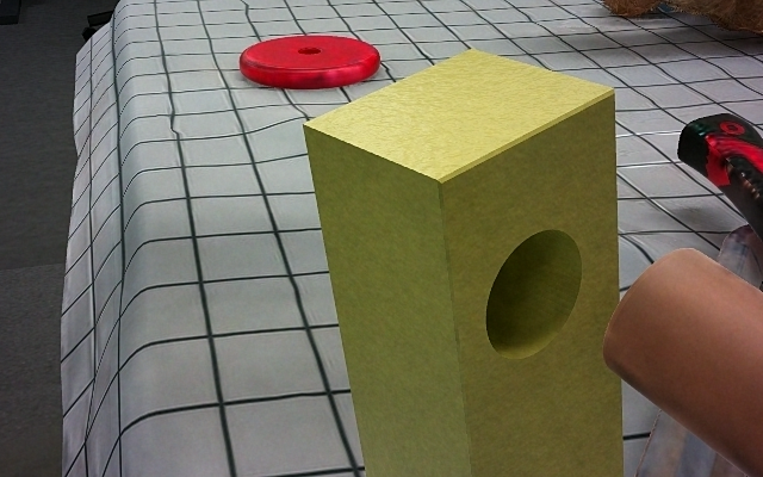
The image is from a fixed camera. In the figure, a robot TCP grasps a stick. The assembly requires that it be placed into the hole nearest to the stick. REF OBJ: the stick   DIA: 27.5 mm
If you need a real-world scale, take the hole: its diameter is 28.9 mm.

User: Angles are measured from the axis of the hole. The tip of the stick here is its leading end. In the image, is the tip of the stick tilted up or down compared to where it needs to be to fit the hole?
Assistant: up
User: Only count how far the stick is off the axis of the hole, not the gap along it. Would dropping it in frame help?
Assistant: Yes
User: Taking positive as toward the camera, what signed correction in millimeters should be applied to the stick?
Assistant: -5.3 mm
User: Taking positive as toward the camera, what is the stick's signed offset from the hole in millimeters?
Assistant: +5.3 mm
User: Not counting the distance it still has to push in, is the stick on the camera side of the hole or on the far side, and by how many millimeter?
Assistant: On the camera side, 5.3 mm.
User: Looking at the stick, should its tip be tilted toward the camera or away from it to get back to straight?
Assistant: away
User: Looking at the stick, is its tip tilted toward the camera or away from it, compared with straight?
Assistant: toward
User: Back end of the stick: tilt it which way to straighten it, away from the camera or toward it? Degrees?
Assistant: Toward the camera, 7°
